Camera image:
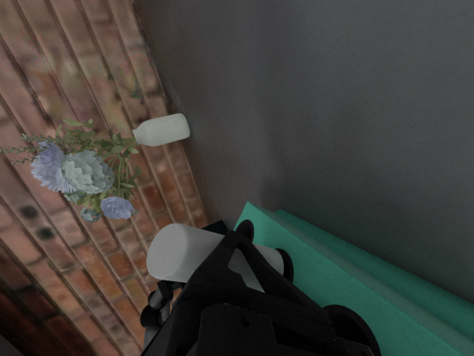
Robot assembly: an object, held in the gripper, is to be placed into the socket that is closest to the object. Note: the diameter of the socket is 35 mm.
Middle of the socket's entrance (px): (274, 274)
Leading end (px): (269, 269)
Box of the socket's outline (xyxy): [260, 253, 289, 298]
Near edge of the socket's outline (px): (289, 278)
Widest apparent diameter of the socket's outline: 46 px
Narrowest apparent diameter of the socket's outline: 29 px
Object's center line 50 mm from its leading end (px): (215, 259)
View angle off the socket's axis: 49 degrees
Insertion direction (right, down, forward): [0.79, 0.35, 0.50]
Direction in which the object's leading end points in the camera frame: [0.80, 0.33, 0.51]
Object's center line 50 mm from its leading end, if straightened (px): (215, 257)
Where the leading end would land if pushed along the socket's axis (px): (274, 271)
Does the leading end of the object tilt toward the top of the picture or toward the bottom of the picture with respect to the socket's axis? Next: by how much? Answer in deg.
Up, 1 degree
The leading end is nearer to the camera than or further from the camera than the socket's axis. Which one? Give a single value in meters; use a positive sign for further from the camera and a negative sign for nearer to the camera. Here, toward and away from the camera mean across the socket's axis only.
0.0004
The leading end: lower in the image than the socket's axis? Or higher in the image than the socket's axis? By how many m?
Higher, 0.0030 m
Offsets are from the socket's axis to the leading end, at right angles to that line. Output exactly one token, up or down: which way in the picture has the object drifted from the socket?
up
